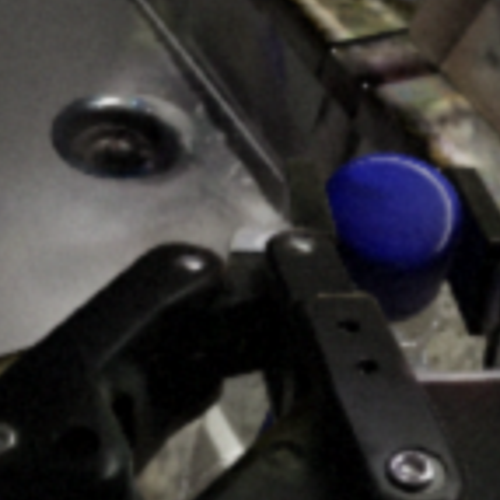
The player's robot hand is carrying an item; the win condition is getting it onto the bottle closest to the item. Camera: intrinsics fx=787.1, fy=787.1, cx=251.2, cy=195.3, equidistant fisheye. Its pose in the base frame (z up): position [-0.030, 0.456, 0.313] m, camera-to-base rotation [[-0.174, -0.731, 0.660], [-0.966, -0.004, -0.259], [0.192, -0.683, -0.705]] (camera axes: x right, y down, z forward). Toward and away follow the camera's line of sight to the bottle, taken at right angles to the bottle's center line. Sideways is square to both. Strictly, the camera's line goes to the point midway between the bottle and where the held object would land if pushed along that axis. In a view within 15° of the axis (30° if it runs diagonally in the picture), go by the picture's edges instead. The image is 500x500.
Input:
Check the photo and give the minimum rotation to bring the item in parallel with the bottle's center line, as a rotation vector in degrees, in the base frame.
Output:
[12, 6, 0]
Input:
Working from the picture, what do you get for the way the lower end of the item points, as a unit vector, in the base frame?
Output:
[0.10, -0.21, -0.97]
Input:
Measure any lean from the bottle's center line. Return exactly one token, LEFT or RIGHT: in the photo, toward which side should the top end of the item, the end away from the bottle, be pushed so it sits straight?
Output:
RIGHT
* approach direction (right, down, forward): [-0.19, 0.68, 0.71]
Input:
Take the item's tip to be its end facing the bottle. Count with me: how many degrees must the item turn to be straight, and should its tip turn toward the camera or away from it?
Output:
12 degrees, toward the camera.
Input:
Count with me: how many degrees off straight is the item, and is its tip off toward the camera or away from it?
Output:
12 degrees, away from the camera.
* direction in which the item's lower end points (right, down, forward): [0.00, 0.59, 0.81]
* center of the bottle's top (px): [390, 301]
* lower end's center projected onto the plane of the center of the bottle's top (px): [367, 286]
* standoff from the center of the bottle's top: 8 mm
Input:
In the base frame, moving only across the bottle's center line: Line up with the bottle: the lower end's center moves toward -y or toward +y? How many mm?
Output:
-y, 5 mm
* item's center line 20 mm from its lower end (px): [391, 213]
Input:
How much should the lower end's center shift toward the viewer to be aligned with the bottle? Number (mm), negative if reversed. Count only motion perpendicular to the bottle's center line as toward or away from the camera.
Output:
1
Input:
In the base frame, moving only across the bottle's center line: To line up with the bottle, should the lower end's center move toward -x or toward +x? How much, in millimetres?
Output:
-x, 5 mm
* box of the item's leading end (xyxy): [310, 208, 444, 325]
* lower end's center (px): [378, 264]
